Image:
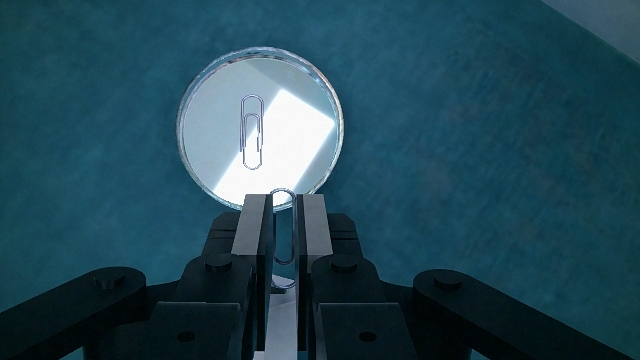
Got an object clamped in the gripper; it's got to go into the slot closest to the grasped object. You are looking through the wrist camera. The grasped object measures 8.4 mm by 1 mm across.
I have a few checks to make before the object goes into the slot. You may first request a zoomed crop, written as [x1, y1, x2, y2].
[190, 150, 370, 330]
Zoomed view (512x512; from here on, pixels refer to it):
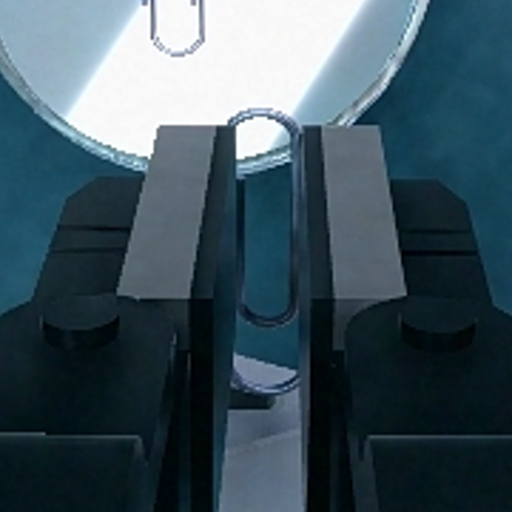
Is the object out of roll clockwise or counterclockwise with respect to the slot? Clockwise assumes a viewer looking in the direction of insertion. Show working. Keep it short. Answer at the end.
Across its leading end, its midline runs from (230, 393) to (300, 397)
Matched to the slot, that would run from (230, 395) to (301, 395)
So it's rolled about 7° clockwise
Answer: Clockwise
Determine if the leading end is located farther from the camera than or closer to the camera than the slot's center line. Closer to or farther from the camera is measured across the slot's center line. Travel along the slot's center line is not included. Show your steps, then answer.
Leading end at (265, 395), slot at (213, 398)
Gap along the axis ≈ 1.3 mm
Pushed straight in, it lands at (265, 407)
Its miss has a component of 9.5 px closer to the camera
Scale that way ≈ 5.32 px/mm
Offset = 9.5 / 5.32 = 1.8 mm
Answer: Closer
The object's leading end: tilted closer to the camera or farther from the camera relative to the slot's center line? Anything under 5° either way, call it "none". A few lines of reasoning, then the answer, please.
Leading end at (265, 395)
20 mm back along its center line: (266, 197)
If it were straight, that would be at (267, 196)
The difference has a component of 0.7 px closer to the camera
At about 4.38 px/mm, that's 0.7 / 4.38 = 0.2 mm
Its tail end leans asin(0.2 / 20) = 1° that way, so its leading end points farther from the camera
Answer: none
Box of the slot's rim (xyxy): [151, 388, 275, 409]
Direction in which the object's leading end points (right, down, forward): [-0.02, 0.94, 0.34]
